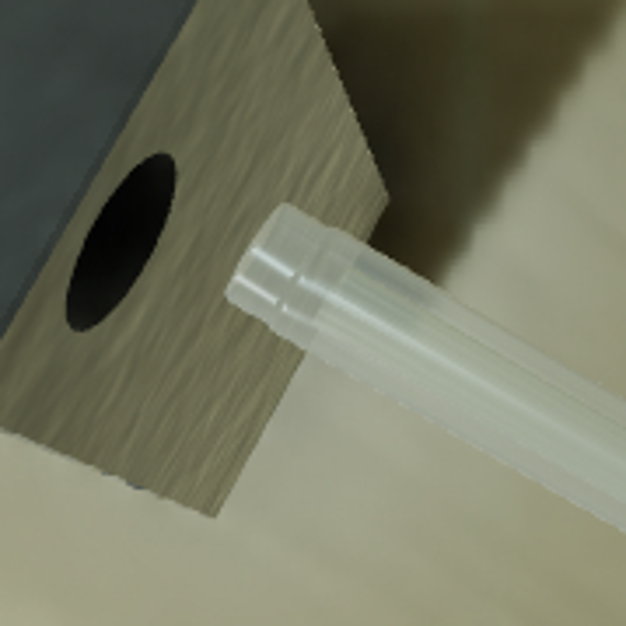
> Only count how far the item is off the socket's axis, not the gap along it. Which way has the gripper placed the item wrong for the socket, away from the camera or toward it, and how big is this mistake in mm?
Away from the camera, 2.6 mm.

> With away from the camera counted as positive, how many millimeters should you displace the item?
-2.6 mm

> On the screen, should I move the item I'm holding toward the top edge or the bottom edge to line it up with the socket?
bottom

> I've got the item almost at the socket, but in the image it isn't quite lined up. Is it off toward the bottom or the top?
top

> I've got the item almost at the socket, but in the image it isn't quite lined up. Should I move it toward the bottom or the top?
bottom

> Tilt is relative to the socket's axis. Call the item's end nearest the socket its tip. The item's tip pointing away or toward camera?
toward

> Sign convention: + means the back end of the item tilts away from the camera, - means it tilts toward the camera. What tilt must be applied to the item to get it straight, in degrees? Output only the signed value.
-9

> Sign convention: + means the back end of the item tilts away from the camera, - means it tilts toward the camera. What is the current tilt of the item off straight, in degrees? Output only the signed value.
+9

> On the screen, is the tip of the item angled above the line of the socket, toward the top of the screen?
Yes
